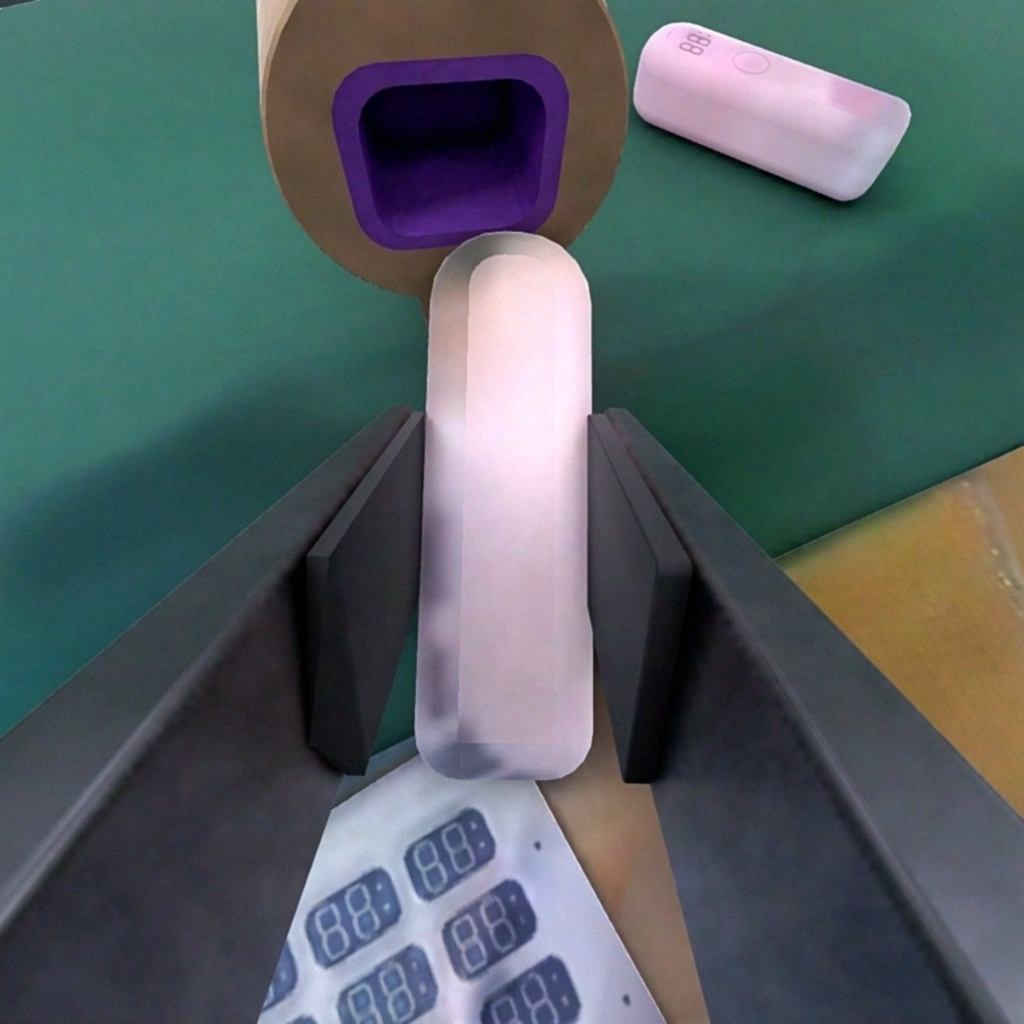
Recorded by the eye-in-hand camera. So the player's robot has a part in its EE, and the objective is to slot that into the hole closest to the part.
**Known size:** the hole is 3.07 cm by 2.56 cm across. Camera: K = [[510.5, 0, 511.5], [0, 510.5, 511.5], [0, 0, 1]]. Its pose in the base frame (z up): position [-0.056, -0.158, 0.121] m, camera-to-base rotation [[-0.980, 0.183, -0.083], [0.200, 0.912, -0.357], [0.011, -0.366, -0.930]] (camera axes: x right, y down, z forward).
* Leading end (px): [510, 258]
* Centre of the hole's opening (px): [456, 166]
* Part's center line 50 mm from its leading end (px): [506, 504]
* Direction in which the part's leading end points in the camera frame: [0.02, -0.99, 0.12]
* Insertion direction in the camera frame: [-0.20, -0.91, 0.36]
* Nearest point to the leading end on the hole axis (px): [461, 186]
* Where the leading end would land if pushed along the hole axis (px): [505, 240]

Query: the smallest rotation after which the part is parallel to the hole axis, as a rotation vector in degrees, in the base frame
[15, 0, 12]

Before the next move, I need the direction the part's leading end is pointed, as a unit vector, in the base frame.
[-0.21, -0.95, 0.25]

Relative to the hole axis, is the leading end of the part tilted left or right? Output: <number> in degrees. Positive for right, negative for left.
+15

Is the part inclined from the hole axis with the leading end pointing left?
No

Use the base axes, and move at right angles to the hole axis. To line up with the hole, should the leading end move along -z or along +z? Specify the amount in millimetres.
+z, 16.2 mm

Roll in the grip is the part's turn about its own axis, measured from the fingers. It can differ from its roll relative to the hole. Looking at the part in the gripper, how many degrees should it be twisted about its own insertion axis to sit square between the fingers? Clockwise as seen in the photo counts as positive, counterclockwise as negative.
-3°

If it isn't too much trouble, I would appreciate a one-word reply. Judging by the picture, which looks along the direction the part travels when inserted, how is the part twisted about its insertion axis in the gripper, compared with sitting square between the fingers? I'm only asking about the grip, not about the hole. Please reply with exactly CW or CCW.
CW

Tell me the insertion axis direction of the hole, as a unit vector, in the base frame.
[0.00, -1.00, 0.00]

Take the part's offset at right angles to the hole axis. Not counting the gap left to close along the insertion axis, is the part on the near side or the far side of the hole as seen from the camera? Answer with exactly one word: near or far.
far

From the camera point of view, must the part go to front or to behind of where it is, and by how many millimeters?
To front, 17.6 mm

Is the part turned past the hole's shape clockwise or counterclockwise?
counterclockwise

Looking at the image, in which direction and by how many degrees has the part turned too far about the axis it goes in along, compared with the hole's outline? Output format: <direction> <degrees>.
counterclockwise 2

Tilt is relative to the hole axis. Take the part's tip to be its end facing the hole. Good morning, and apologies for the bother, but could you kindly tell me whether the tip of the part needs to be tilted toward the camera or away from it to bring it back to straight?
Away
